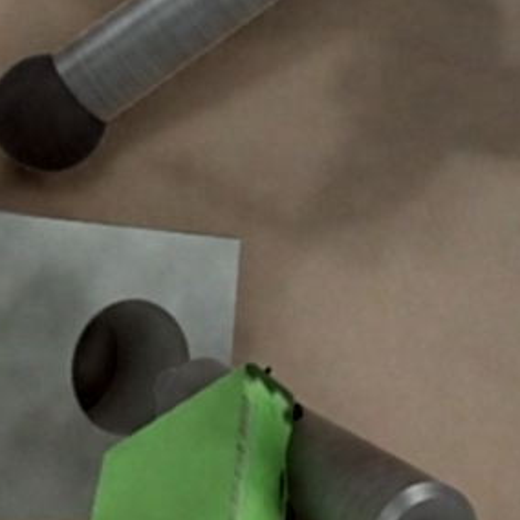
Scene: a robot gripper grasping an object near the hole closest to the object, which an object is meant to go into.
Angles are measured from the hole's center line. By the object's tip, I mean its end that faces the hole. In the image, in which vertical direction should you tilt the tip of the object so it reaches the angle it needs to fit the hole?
Down

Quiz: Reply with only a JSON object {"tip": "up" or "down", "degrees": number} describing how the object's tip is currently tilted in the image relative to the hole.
{"tip": "up", "degrees": 10}

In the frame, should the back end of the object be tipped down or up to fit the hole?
up

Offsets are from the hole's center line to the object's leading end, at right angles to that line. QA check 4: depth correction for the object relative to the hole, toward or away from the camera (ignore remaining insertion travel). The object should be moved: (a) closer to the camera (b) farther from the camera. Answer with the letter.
a

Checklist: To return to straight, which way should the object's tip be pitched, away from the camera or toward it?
The tip should be pitched 6° toward the camera.

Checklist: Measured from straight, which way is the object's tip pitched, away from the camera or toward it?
The tip is pitched 6° away from the camera.

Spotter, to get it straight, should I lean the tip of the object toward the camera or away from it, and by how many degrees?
Toward the camera, 6°

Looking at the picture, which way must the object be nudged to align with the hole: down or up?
Up
